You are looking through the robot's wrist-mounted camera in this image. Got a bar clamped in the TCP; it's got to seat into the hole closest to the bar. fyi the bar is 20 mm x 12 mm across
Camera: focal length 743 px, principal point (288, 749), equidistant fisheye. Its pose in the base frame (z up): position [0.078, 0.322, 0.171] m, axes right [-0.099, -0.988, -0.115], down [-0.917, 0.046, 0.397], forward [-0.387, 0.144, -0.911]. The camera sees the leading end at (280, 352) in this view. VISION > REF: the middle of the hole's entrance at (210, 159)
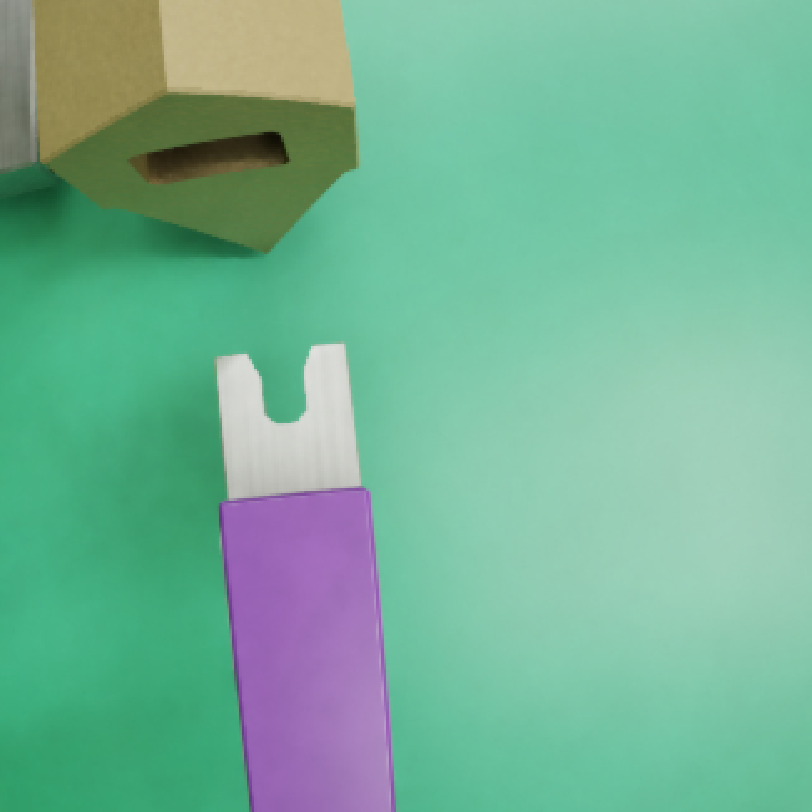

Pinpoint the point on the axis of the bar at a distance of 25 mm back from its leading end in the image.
(298, 525)
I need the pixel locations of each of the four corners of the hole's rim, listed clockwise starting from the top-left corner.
(124, 158), (279, 130), (290, 164), (151, 186)
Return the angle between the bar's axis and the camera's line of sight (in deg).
71
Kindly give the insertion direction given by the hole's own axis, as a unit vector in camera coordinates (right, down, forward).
[-0.10, -0.92, -0.39]
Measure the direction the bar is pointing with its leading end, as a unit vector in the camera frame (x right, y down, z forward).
[-0.10, -0.97, -0.20]
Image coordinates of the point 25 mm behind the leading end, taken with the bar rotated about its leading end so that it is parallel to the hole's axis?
(298, 525)
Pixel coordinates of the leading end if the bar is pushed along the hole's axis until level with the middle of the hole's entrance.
(257, 141)
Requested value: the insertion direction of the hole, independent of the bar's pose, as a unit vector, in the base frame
[1.00, 0.00, 0.00]
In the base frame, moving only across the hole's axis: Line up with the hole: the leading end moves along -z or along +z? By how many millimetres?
3.9 mm -z
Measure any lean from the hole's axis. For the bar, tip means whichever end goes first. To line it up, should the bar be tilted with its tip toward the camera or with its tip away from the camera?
Tilt it 11° with its tip toward the camera.
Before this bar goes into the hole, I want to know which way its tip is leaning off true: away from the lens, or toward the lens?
Away from the lens
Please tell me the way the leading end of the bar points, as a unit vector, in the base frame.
[0.98, 0.02, -0.19]
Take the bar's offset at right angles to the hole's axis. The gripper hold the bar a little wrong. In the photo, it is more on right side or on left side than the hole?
Right side
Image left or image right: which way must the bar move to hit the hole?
Image left
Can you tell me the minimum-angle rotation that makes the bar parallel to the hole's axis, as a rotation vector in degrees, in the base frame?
[0, -11, -1]
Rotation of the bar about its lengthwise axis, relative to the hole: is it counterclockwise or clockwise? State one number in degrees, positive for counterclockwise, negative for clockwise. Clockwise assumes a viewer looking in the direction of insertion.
-3
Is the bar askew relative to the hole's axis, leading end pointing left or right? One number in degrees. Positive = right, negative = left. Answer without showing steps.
0
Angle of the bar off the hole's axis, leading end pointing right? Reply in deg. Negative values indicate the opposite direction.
0
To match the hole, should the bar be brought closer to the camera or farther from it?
Farther
